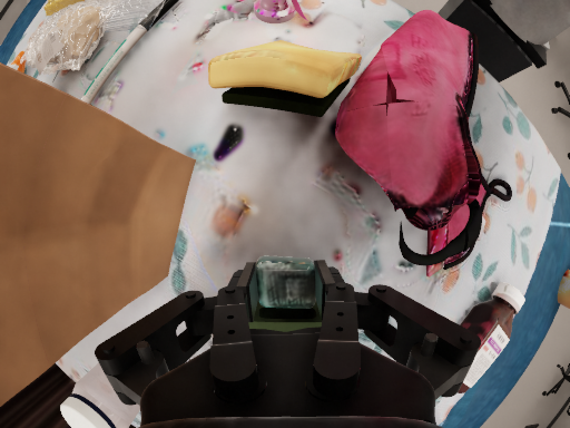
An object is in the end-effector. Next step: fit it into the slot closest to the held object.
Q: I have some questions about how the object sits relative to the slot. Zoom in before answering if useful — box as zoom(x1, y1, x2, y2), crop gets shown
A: zoom(220, 230, 340, 350)
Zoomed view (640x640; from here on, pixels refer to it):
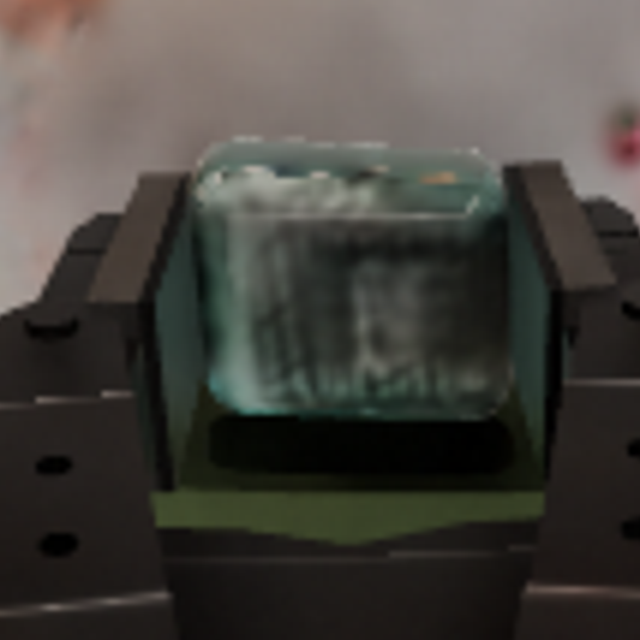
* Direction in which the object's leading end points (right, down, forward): [-0.02, 0.99, 0.15]

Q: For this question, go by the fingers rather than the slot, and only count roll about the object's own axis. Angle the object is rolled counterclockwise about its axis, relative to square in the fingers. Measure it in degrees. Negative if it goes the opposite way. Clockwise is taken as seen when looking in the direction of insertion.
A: -1
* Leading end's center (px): (358, 397)
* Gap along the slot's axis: 6.1 mm
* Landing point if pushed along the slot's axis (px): (357, 441)

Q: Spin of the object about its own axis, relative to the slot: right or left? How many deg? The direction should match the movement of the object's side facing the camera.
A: 2° left
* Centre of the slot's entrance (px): (360, 442)
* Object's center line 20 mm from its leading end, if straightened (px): (361, 243)

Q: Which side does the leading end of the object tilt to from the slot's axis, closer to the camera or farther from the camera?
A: Farther
